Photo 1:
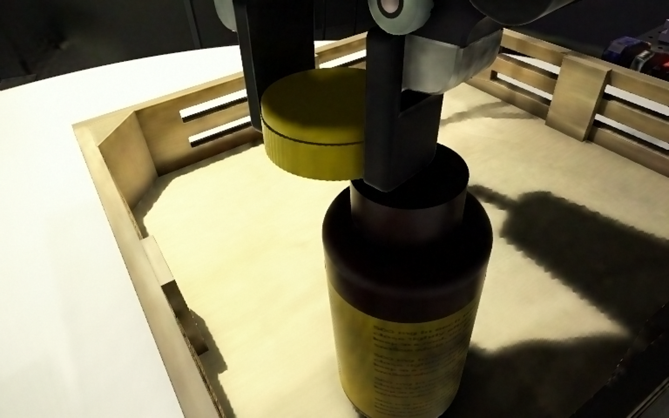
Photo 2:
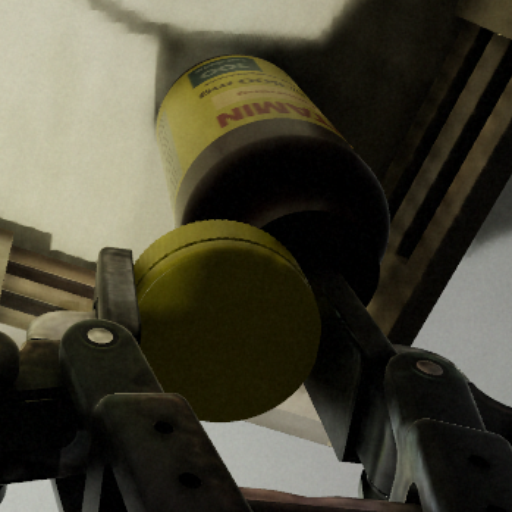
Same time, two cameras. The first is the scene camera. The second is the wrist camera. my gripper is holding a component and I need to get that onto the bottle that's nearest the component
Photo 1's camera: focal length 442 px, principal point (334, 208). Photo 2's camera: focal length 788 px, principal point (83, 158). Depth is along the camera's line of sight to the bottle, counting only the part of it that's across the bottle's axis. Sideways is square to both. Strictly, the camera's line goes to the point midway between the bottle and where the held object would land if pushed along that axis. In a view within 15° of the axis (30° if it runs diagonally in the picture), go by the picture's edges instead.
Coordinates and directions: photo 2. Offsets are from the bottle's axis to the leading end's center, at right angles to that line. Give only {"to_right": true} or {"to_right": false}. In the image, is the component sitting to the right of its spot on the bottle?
{"to_right": false}
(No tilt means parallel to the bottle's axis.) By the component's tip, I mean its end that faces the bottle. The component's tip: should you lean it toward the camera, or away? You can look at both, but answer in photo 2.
toward
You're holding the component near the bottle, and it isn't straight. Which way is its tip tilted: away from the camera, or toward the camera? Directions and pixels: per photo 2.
away
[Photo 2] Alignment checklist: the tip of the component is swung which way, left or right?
left
